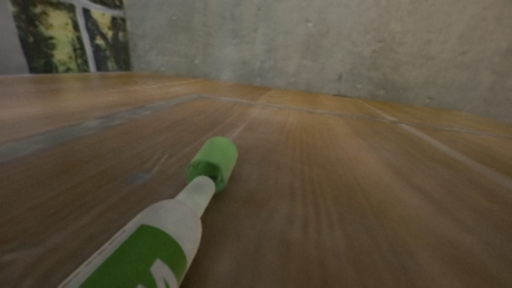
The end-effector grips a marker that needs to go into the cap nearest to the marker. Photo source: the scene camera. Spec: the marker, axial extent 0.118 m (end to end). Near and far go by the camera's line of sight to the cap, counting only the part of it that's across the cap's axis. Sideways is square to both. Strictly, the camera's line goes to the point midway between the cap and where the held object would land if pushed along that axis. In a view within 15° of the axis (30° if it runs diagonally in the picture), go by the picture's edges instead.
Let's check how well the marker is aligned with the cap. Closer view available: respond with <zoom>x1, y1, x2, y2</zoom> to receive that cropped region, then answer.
<zoom>170, 120, 280, 230</zoom>
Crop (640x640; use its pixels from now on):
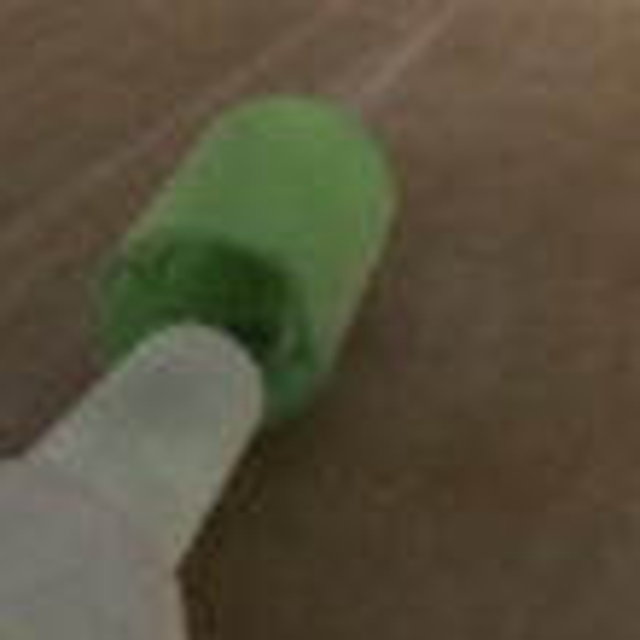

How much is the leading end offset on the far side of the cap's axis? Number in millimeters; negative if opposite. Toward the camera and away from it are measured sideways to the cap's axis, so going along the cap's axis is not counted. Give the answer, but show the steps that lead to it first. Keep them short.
Leading end at x=254, y=330, cap at x=208, y=336
Gap along the axis ≈ 1.7 mm
Pushed straight in, it lands at x=260, y=317
Its miss has a component of 40.5 px towards the camera
Scale that way ≈ 13.55 px/mm
Offset = 40.5 / 13.55 = 3.0 mm
=> -3.0

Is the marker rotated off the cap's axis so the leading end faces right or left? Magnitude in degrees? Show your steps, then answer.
Leading end at x=254, y=330
20 mm back along its center line: x=112, y=522
If it were straight, that would be at x=148, y=534
The difference has a component of 37.4 px left
At about 21.18 px/mm, that's 37.4 / 21.18 = 1.8 mm
Its back end leans asin(1.8 / 20) = 5° that way, so its leading end points right
=> 5 degrees right

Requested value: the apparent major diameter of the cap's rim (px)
211

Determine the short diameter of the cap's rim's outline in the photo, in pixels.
179

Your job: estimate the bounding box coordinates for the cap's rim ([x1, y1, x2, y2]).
[105, 240, 311, 426]
